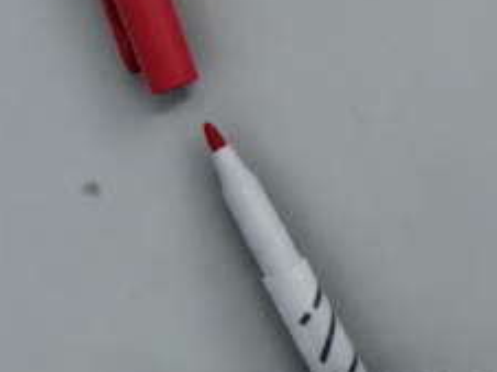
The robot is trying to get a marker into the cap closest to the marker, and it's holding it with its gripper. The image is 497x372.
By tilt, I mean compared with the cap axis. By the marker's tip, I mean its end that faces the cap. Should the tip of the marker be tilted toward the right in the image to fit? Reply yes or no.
yes
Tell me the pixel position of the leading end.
(205, 122)
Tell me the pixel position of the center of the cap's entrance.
(176, 87)
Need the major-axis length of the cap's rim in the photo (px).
44
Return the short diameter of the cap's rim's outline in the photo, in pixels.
2
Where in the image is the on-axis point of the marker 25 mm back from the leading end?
(260, 225)
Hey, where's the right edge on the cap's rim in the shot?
(197, 80)
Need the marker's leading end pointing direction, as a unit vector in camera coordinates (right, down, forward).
[-0.47, -0.88, 0.05]
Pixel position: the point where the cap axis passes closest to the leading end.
(190, 127)
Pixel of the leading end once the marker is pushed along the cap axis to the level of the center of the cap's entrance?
(191, 82)
